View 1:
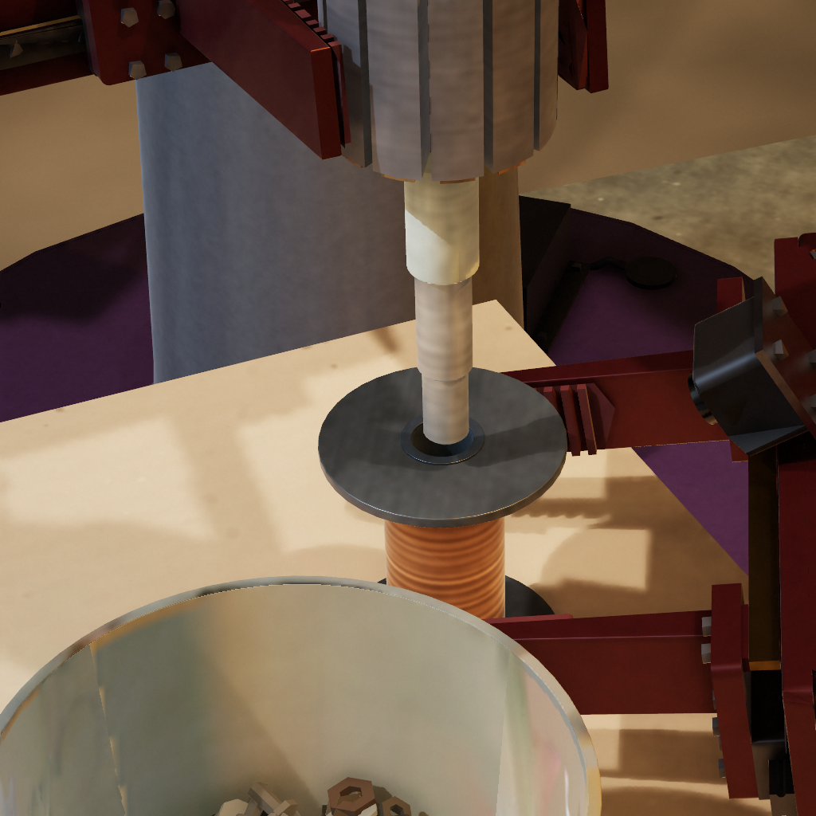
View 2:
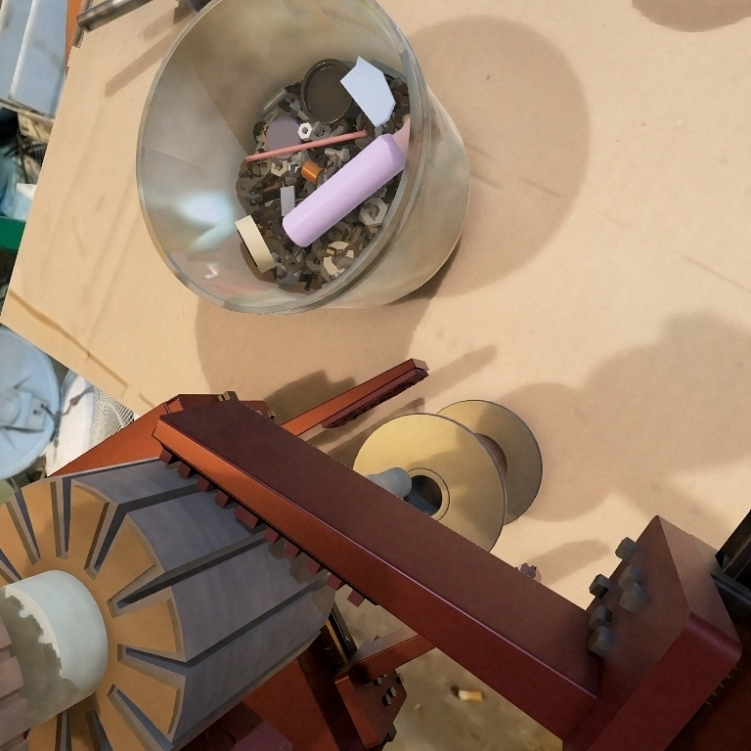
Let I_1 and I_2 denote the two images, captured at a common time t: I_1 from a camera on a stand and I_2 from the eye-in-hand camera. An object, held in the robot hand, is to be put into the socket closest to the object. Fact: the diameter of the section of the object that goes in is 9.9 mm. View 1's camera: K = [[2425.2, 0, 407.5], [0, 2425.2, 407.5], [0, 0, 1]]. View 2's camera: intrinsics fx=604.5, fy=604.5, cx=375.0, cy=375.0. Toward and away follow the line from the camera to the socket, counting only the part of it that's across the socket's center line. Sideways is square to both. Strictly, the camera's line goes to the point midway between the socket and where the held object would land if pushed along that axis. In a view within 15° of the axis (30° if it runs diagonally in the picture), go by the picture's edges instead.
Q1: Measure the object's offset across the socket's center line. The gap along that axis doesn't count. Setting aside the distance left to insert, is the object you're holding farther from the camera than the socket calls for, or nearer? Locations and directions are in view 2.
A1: Farther

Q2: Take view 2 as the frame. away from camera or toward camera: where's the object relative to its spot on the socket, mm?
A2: away from camera, 1.6 mm

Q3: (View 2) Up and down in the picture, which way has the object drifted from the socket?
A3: Up

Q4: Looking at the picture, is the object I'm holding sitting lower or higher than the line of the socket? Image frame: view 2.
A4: higher

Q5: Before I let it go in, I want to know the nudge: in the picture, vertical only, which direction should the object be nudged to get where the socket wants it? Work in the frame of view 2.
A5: Down
